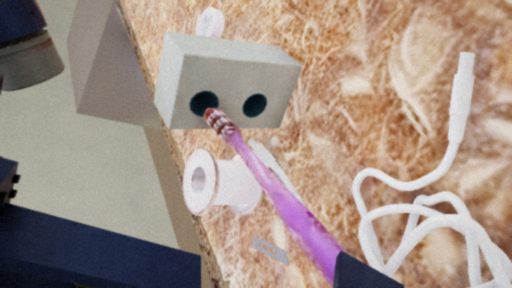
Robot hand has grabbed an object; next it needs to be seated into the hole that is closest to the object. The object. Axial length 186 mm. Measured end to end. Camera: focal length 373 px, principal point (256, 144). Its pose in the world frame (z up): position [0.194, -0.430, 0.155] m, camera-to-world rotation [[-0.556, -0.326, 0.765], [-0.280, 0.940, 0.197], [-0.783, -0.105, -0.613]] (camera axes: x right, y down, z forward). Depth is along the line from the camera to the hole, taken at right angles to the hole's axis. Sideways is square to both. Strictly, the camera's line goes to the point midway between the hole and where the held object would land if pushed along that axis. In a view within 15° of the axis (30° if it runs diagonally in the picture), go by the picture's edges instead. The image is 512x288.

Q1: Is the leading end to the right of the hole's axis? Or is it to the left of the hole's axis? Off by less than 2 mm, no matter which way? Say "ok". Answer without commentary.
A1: ok
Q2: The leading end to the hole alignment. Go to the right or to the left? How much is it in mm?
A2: 0.3 mm left
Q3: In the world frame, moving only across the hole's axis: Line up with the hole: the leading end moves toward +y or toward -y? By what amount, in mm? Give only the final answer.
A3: 2.5 mm -y
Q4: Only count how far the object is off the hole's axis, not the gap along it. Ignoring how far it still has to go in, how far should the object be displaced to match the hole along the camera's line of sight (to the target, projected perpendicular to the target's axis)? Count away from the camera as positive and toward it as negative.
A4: -4.8 mm
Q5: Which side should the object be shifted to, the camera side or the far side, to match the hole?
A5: The camera side, 4.8 mm.
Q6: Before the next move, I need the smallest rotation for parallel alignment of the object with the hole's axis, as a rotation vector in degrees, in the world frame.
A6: [1, 3, 0]
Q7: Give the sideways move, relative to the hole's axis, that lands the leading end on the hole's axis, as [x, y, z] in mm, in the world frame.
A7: [-0.7, -2.5, 4.1]
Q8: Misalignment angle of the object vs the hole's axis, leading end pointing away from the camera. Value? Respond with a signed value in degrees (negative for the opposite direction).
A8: -2
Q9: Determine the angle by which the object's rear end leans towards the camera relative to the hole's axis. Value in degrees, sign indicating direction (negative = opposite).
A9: -2
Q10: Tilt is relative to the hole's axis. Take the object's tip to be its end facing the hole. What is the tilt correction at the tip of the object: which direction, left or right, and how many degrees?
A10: Right, 2°
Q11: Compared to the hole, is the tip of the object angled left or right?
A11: Left.
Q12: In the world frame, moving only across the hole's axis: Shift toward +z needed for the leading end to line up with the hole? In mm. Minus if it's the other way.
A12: 4.1
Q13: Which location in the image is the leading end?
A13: (210, 111)
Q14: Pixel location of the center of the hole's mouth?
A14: (204, 104)
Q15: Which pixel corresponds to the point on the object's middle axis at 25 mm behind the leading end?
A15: (228, 132)
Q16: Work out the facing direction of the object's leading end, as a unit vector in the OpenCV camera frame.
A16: [-0.51, -0.57, 0.65]
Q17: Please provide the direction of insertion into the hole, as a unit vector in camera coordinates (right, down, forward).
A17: [-0.46, -0.57, 0.68]
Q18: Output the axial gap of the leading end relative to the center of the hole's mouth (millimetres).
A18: 3.5
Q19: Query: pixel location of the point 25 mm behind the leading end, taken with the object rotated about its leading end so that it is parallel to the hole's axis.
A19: (225, 132)
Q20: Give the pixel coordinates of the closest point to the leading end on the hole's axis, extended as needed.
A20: (206, 107)
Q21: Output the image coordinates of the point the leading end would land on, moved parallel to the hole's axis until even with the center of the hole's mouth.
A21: (208, 108)
